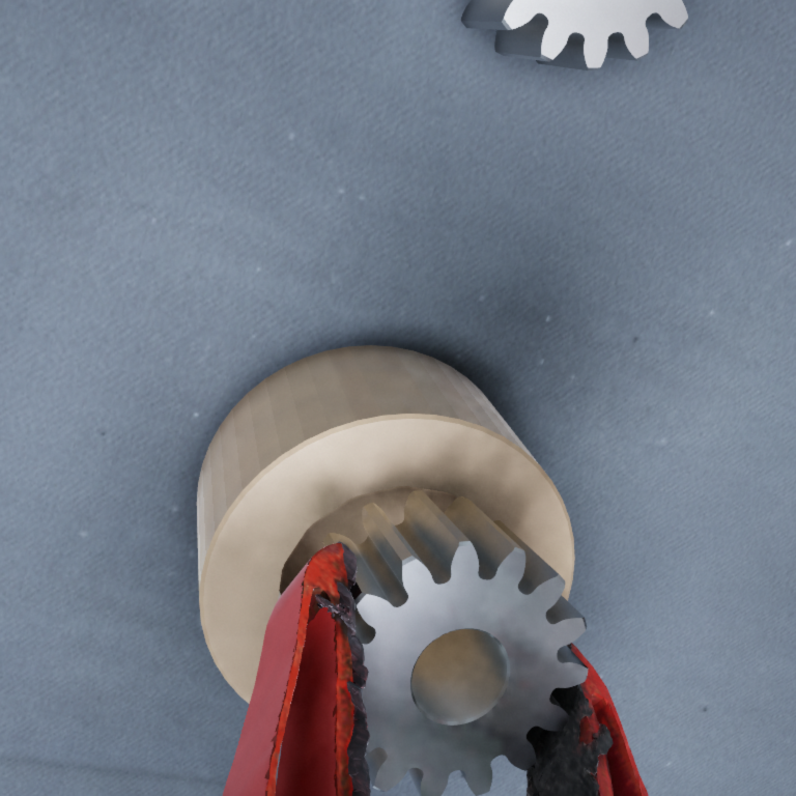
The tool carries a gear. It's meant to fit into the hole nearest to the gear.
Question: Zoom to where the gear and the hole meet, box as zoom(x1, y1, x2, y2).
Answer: zoom(200, 280, 660, 740)
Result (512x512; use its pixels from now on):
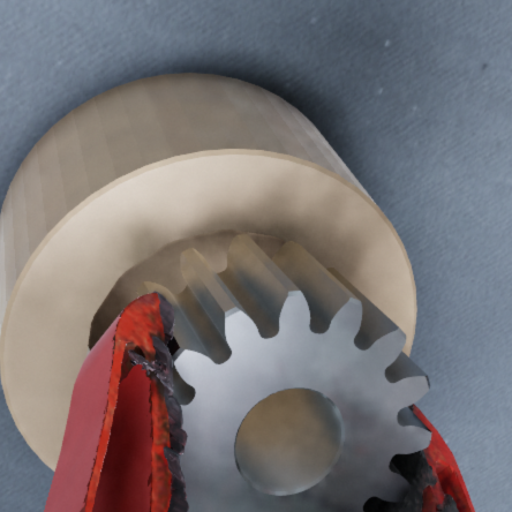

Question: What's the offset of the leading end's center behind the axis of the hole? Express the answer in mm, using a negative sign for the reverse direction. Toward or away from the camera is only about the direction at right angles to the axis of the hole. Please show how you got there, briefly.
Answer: Leading end at (237, 362), hole at (216, 346)
Gap along the axis ≈ 10.0 mm
Pushed straight in, it lands at (224, 328)
Its miss has a component of 14.3 px toward the viewer
Scale that way ≈ 4.99 px/mm
Offset = 14.3 / 4.99 = 2.9 mm
=> -2.9

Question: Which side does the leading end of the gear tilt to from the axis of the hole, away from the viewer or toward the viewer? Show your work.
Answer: Leading end at (237, 362)
20 mm back along its center line: (277, 423)
If it were straight, that would be at (269, 445)
The difference has a component of 16.0 px toward the viewer
At about 5.64 px/mm, that's 16.0 / 5.64 = 2.8 mm
Its tail end leans asin(2.8 / 20) = 8° that way, so its leading end points away from the viewer
=> away

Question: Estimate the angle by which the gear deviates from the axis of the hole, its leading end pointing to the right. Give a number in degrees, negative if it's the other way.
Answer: -6

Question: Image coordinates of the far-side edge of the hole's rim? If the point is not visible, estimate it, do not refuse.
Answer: (253, 442)

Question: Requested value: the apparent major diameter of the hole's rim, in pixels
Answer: 260 px

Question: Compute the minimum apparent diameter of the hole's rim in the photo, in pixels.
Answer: 214 px

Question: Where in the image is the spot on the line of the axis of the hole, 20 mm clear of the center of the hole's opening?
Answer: (244, 421)
